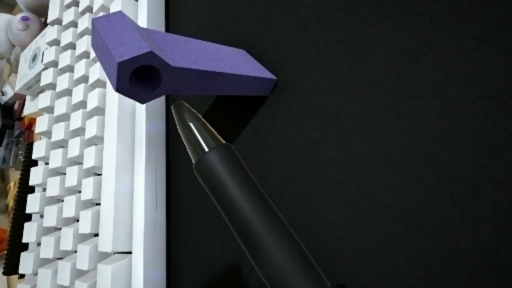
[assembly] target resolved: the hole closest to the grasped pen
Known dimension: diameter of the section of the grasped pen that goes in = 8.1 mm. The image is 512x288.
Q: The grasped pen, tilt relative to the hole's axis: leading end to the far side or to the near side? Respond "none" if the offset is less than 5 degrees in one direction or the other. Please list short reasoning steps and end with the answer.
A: If it were straight, the grasped pen would be seen about 43° from end-on
It's seen about 58° from end-on
Its rear end leans 58 - 43 = 15° to the far side, so its leading end points to the near side
Answer: near side

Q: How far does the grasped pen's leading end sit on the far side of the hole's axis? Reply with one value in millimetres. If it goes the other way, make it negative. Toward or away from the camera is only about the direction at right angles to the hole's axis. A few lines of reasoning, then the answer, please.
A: Leading end at [177, 105], hole at [146, 79]
Gap along the axis ≈ 19.9 mm
Pushed straight in, it lands at [150, 67]
Its miss has a component of 9.3 px to the near side
Scale that way ≈ 2.98 px/mm
Offset = 9.3 / 2.98 = 3.1 mm
Answer: -3.1

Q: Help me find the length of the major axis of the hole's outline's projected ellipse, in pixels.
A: 34

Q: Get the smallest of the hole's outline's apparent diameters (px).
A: 29

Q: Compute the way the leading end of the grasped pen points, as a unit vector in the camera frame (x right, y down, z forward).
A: [-0.59, -0.78, 0.23]

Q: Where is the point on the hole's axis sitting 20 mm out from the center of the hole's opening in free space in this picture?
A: [172, 118]

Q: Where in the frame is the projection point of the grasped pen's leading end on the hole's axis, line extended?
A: [172, 118]
